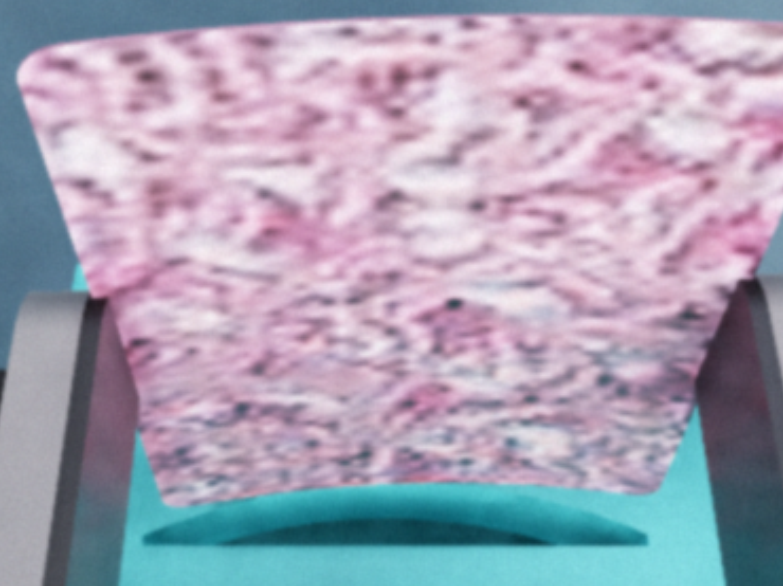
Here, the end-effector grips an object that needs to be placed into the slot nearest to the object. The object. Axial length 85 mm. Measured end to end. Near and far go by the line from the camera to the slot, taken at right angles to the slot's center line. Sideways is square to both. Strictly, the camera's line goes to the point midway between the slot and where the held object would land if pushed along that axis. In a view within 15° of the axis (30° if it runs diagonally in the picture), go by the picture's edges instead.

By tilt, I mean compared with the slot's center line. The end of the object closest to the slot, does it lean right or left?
It leans right.

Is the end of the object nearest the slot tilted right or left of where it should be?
right

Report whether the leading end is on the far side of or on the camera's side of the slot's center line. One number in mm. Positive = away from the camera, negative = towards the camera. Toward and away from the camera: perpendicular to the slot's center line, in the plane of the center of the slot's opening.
0
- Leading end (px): (415, 492)
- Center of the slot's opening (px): (404, 513)
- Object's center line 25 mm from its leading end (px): (422, 402)
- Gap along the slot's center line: 9 mm
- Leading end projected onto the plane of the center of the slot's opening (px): (404, 517)
